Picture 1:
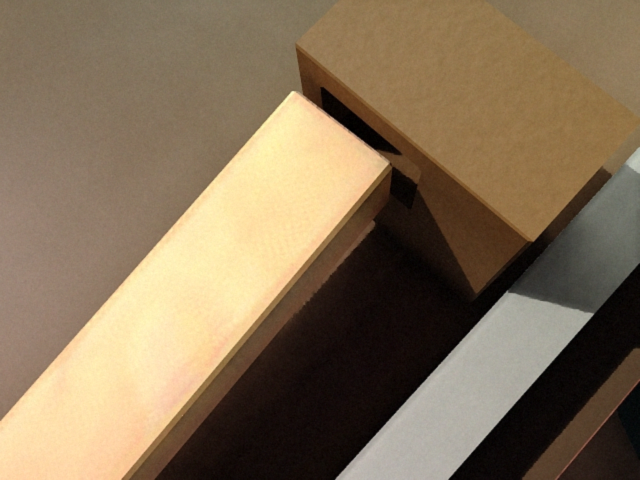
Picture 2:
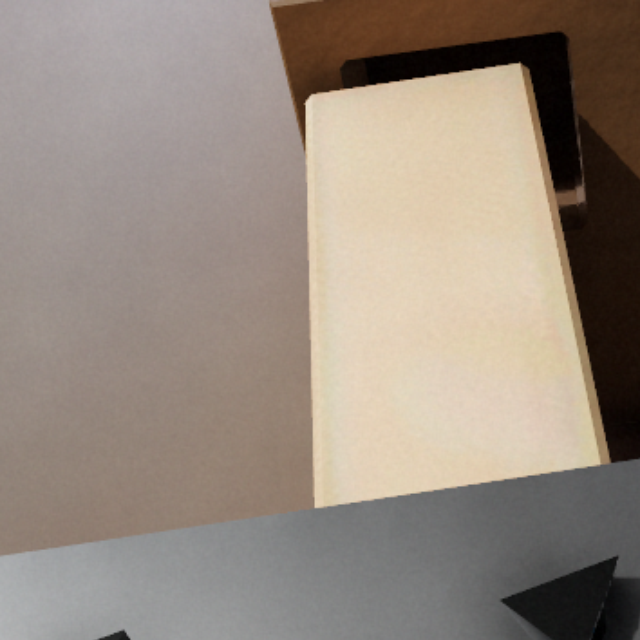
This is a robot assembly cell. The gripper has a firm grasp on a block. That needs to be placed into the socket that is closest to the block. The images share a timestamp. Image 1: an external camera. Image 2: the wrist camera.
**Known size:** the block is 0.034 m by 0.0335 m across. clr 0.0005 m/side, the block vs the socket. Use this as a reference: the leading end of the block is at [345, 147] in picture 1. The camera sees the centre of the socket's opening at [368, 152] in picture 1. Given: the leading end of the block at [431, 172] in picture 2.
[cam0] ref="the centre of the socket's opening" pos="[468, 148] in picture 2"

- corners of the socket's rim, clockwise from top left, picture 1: [320, 84], [421, 170], [410, 210], [325, 137]
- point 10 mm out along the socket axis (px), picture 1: [343, 177]
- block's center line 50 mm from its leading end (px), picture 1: [227, 284]
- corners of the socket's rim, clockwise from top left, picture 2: [338, 61], [568, 30], [588, 228], [379, 255]
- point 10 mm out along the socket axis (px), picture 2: [470, 183]
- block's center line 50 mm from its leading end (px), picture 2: [456, 384]
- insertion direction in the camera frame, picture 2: [-0.03, -0.70, 0.72]
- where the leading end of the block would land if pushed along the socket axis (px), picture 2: [431, 162]
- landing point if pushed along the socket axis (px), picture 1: [352, 140]
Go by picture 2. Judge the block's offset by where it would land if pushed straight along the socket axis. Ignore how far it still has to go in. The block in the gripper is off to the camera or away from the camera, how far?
Away from the camera, 2.3 mm.
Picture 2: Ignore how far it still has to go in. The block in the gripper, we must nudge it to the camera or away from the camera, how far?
To the camera, 2.3 mm.
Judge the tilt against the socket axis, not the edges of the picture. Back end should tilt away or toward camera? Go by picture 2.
toward
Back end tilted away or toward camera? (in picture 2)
away
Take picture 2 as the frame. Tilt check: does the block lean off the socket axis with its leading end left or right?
left
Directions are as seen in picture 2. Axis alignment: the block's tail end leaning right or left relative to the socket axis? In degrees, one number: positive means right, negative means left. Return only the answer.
3.5
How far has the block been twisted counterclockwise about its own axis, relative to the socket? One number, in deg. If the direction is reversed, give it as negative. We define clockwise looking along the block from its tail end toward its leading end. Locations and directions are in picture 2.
-0.7
